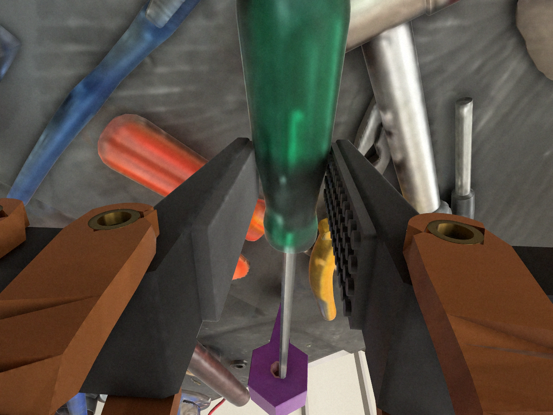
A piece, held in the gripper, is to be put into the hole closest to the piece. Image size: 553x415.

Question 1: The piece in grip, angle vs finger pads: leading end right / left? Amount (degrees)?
0°
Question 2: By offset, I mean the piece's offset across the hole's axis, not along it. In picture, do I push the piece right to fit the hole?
No
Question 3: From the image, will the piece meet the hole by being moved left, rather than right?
Yes
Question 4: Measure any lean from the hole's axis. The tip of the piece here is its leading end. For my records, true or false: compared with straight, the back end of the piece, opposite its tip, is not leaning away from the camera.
False
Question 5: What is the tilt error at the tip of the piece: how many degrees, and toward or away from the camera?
3° toward the camera
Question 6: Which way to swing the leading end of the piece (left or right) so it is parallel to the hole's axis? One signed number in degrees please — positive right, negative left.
1
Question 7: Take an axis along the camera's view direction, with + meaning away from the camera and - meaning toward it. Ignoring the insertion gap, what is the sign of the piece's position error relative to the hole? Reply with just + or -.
-
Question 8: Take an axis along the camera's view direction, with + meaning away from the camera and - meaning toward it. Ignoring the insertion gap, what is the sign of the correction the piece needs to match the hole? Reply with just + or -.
+
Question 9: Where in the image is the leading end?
(282, 375)
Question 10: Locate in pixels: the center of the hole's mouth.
(278, 369)
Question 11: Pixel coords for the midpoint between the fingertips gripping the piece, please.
(291, 171)
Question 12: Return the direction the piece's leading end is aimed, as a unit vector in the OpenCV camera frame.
[0.01, 0.77, 0.64]
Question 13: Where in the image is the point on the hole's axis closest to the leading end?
(278, 368)
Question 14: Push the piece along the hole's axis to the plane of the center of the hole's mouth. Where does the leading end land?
(282, 376)
